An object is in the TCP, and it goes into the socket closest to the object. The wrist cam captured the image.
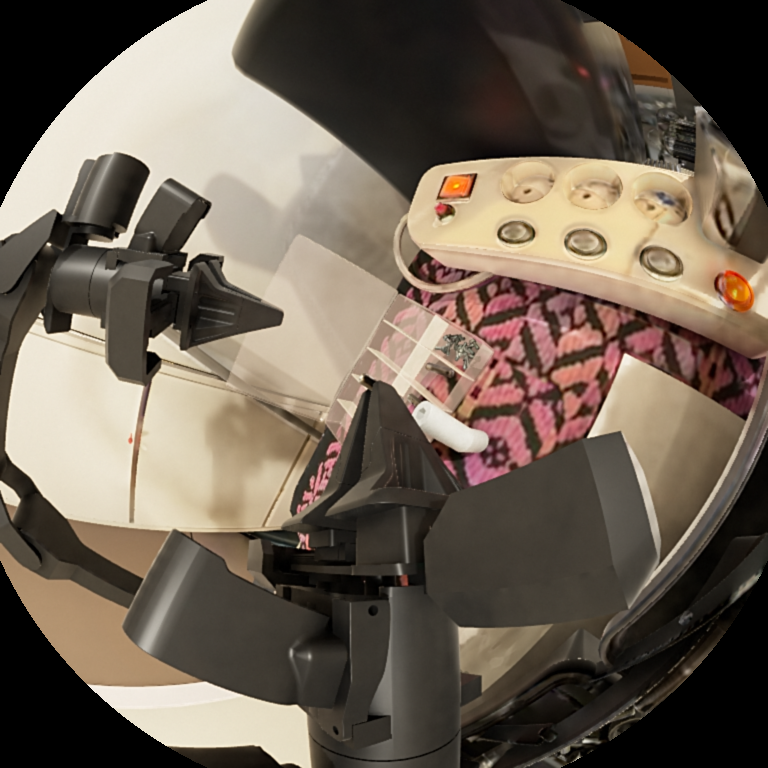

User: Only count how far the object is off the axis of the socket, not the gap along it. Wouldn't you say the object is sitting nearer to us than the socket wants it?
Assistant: No
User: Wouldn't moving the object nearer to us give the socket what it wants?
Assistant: Yes
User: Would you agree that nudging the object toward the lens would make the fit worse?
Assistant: No
